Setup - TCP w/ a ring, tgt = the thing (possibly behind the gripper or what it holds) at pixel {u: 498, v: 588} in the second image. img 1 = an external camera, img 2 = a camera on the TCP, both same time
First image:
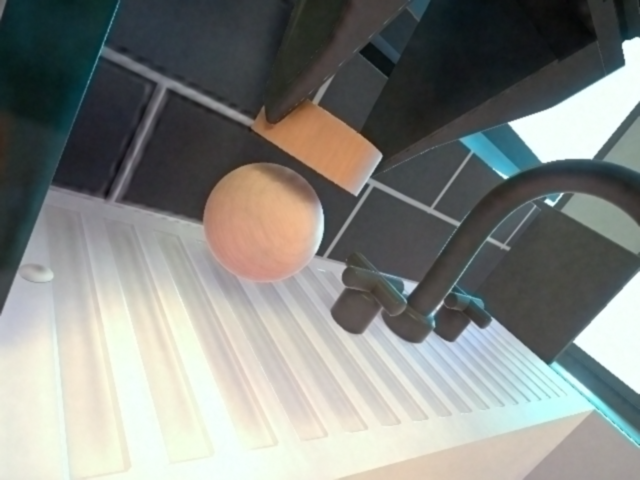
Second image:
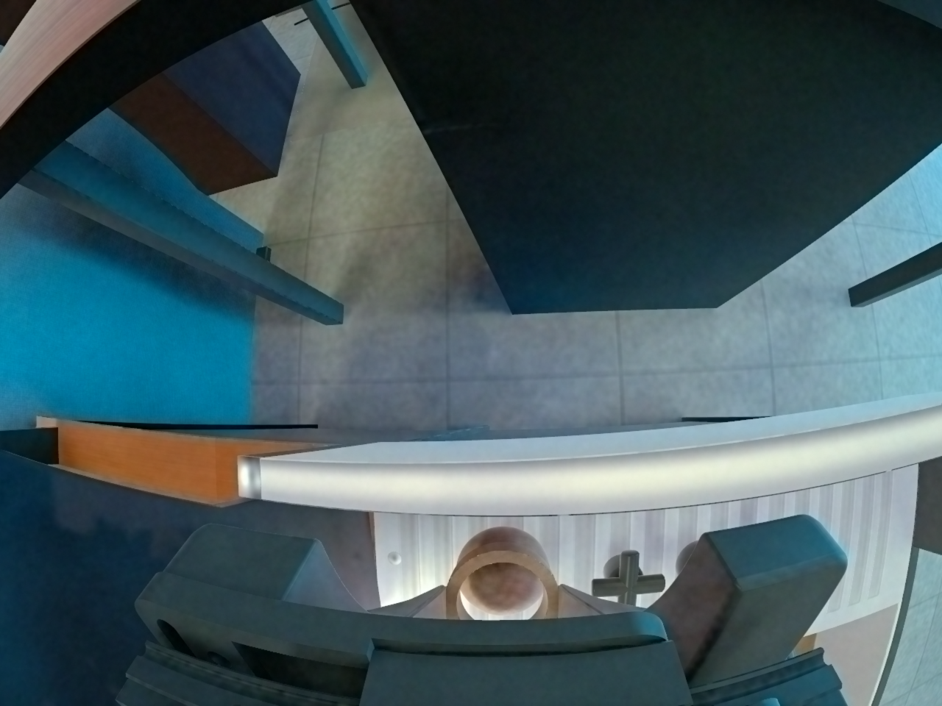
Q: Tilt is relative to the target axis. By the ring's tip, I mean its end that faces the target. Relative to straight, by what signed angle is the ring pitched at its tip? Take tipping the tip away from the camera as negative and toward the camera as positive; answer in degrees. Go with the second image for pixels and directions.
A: -7°
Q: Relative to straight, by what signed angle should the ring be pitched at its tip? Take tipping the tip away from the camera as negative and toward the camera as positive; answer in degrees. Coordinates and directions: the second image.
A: +7°
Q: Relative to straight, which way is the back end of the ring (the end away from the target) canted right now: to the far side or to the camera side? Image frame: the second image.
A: Camera side
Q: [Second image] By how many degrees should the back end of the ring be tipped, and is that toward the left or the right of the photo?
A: 4°, toward the left.
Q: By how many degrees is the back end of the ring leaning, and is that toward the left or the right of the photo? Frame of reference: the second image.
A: 4°, toward the right.
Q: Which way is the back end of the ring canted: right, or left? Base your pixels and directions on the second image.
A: It's canted right.
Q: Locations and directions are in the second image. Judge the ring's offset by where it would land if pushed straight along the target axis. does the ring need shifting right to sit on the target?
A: no
